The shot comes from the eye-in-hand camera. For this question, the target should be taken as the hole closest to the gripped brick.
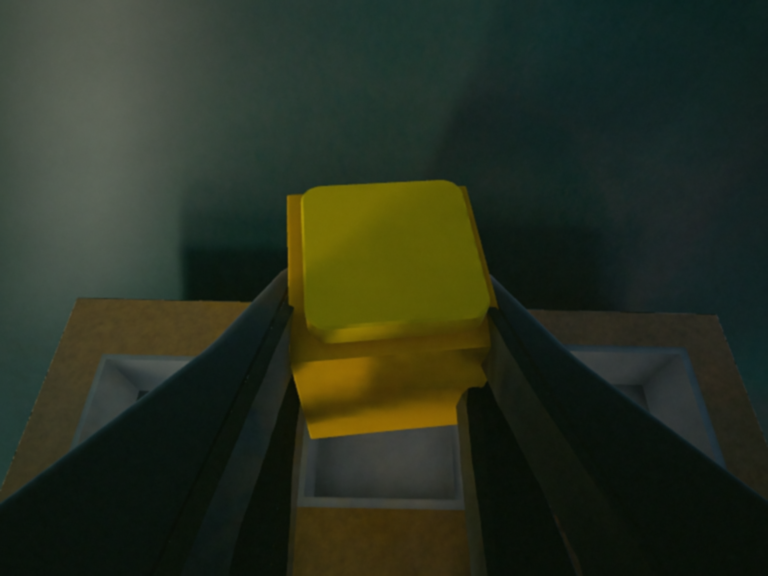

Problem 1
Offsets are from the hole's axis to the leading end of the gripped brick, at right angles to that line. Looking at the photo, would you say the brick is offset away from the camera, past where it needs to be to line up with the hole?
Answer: Yes

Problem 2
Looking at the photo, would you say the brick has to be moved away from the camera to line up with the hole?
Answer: No

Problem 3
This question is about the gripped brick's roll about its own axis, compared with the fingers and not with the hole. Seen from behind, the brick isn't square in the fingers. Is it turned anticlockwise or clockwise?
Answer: anticlockwise

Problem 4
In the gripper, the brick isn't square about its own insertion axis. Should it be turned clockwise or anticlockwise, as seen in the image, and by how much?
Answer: clockwise, 7°

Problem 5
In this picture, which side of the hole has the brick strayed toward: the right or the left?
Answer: It has strayed toward the left.

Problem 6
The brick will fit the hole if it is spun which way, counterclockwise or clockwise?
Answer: clockwise

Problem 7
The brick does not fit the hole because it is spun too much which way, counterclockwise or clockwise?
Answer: counterclockwise

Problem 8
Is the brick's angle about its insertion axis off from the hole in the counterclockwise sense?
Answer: Yes.
